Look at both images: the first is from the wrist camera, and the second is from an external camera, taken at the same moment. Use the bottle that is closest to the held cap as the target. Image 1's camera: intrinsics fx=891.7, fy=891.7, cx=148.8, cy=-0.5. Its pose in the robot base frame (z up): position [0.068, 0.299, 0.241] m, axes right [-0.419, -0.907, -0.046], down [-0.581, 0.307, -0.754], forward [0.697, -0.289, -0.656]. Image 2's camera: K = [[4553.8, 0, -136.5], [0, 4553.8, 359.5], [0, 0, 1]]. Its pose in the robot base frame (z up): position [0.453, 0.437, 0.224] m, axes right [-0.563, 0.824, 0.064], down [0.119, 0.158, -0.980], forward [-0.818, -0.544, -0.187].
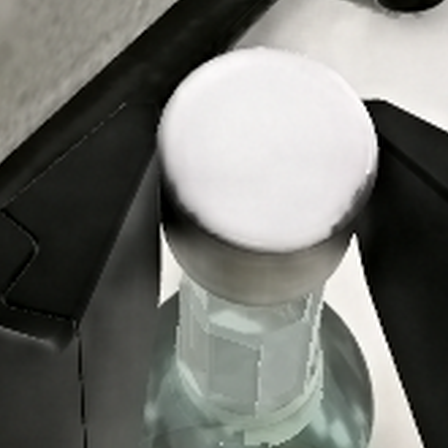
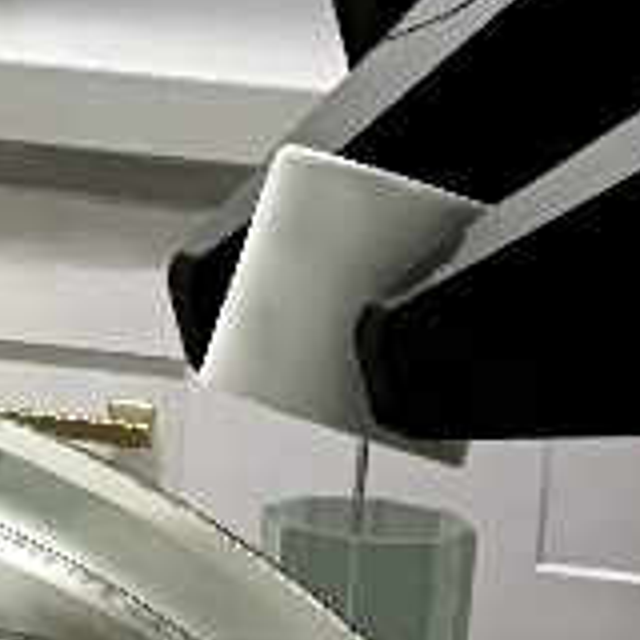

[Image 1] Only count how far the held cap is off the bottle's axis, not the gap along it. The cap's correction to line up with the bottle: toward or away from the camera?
Toward

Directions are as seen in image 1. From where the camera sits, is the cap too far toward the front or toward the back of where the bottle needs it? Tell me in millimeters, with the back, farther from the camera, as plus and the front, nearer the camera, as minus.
+4.6 mm

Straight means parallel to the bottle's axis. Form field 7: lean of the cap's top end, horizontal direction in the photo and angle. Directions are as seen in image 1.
Right, 2°

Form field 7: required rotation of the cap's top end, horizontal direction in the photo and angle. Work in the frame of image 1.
Left, 2°

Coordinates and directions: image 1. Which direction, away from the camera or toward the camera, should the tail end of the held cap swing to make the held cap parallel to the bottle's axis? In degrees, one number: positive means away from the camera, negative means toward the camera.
17

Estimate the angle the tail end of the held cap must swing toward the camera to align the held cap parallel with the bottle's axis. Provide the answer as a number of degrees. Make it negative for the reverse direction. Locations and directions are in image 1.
-17
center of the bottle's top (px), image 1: (252, 280)
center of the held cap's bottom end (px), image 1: (255, 210)
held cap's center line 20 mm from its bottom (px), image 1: (266, 144)
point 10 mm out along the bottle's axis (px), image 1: (255, 233)
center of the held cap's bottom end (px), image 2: (329, 426)
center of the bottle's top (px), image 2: (368, 518)
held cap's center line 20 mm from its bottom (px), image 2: (404, 196)
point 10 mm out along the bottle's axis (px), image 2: (379, 401)
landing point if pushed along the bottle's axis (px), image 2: (320, 520)
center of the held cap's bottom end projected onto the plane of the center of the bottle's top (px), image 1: (253, 248)

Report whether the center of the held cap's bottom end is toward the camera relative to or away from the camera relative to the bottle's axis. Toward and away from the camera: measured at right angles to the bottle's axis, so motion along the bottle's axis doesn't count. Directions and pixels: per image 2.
toward

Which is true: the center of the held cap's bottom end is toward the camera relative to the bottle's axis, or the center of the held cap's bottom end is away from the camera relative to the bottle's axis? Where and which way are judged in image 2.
toward

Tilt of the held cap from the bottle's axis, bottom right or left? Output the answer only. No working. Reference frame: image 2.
left
